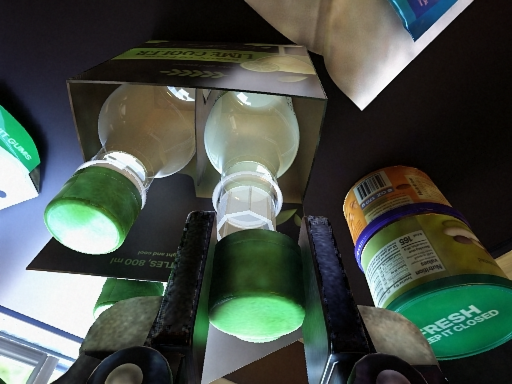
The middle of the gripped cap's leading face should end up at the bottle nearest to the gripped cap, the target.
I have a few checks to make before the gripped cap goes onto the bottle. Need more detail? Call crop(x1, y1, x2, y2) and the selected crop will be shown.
crop(160, 90, 410, 340)
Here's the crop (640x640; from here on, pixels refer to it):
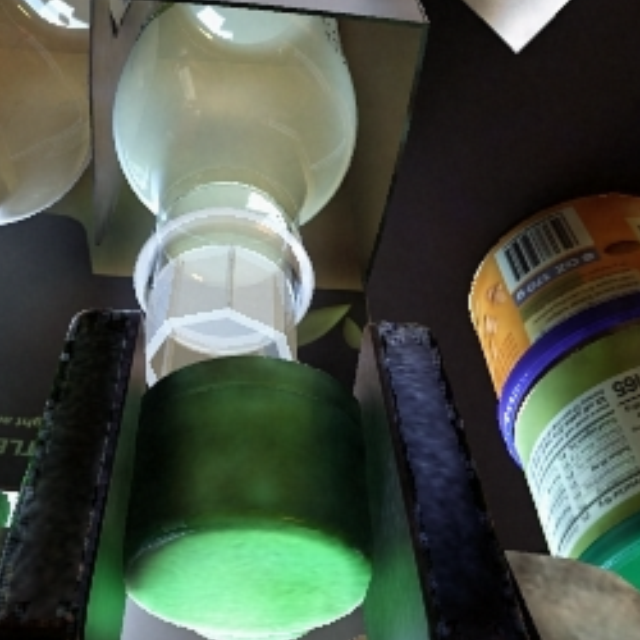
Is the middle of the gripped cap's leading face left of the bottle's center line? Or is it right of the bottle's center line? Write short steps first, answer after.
Leading end at [249, 430], bottle at [218, 369]
Gap along the axis ≈ 14.4 mm
Pushed straight on, it lands at [251, 342]
Its miss has a component of 31.8 px right
Scale that way ≈ 7.86 px/mm
Offset = 31.8 / 7.86 = 4.0 mm
Answer: right
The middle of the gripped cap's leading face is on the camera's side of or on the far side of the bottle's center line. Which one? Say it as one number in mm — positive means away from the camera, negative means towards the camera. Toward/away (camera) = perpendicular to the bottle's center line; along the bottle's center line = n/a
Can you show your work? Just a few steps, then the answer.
Leading end at [249, 430], bottle at [218, 369]
Gap along the axis ≈ 14.4 mm
Pushed straight on, it lands at [251, 342]
Its miss has a component of 28.2 px towards the camera
Scale that way ≈ 5.77 px/mm
Offset = 28.2 / 5.77 = 4.9 mm
Answer: -4.9
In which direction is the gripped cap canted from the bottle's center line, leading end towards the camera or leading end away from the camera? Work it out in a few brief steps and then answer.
If it were straight, the gripped cap would be seen about 48° from end-on
It's seen about 55° from end-on
Its tail end leans 55 - 48 = 7° away from the camera, so its leading end points towards the camera
Answer: towards
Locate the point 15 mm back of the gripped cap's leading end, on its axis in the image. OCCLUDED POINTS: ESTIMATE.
[247, 560]
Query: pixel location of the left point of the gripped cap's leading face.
[132, 426]
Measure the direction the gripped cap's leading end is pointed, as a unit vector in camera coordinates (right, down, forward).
[0.02, -0.67, 0.74]
